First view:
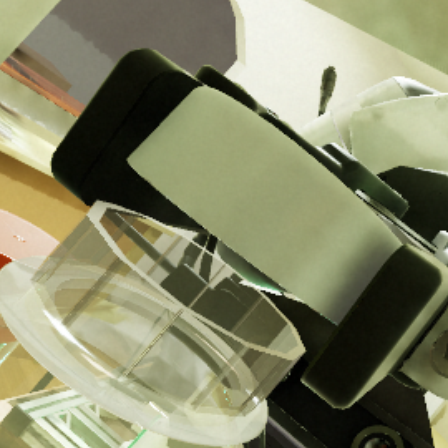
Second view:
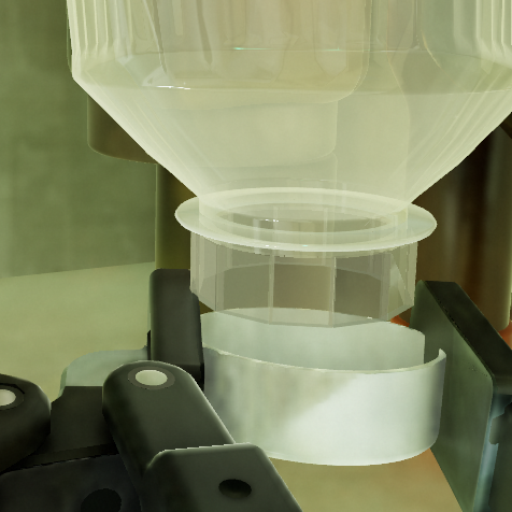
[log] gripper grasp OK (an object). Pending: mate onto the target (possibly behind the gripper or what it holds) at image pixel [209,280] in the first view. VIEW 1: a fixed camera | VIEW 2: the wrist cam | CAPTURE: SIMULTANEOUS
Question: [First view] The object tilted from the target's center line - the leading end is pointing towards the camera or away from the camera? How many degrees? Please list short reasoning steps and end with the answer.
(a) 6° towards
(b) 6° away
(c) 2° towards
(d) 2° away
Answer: If it were straight, the object would be seen about 81° from end-on
It's seen about 87° from end-on
Its back end leans 87 - 81 = 6° away from the camera, so its leading end points towards the camera
So: a
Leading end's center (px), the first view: (254, 255)
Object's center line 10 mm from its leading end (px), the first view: (298, 204)
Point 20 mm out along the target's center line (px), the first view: (299, 176)
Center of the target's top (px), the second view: (299, 291)
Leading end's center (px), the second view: (311, 335)
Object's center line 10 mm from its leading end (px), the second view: (307, 397)
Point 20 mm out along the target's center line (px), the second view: (294, 409)
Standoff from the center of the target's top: 6.6 mm
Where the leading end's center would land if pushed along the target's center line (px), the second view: (313, 295)
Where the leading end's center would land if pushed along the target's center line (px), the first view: (225, 290)
